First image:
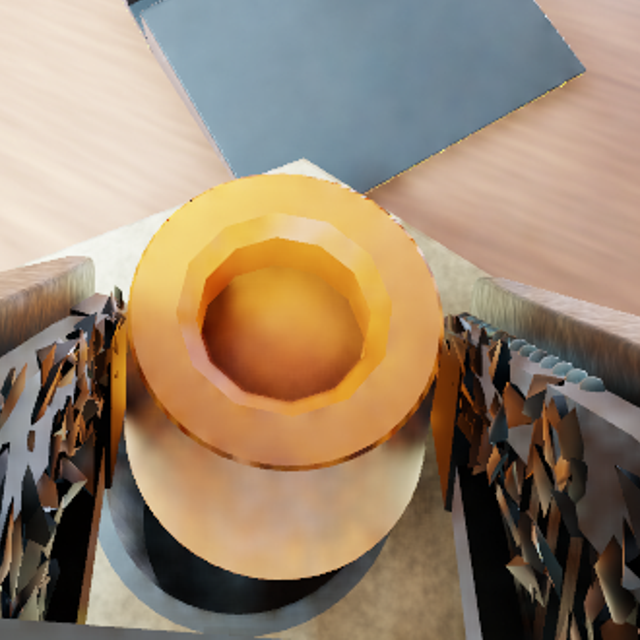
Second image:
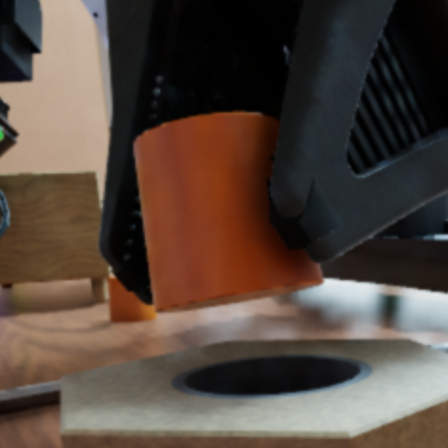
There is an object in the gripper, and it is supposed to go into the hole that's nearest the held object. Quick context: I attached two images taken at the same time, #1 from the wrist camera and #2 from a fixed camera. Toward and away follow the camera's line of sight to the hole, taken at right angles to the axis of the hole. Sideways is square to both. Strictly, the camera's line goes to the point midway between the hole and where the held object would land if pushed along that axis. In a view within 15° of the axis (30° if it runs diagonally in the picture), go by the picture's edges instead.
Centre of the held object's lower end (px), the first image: (273, 419)
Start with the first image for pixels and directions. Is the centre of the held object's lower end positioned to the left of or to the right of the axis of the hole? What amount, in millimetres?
5 mm right
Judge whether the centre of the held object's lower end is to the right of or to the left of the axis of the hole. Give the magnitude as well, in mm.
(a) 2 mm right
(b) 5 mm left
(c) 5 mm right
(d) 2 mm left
c
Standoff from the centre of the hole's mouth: 13 mm
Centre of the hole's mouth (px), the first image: (240, 462)
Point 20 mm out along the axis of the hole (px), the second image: (264, 259)
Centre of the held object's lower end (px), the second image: (241, 298)
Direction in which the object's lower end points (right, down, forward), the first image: [0.04, 0.57, 0.82]
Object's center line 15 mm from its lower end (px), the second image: (223, 212)
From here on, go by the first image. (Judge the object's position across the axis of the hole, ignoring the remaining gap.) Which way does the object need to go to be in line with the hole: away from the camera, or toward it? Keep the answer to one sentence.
It needs to go away from the camera.
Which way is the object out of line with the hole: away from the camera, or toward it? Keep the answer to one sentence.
It is out of line toward the camera.
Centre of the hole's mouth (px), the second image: (273, 374)
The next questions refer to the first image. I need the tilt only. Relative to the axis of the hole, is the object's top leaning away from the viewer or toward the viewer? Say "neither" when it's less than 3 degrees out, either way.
Toward
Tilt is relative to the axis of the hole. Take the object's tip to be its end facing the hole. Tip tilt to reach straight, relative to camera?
8° toward the camera.
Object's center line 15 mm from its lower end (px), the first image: (278, 366)
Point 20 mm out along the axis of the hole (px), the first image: (202, 392)
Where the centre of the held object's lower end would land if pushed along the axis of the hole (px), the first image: (292, 463)
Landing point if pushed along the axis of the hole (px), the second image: (247, 371)
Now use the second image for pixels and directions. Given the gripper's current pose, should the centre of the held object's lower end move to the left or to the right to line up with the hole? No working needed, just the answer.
Right
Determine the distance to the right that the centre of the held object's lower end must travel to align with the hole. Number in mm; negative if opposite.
+5
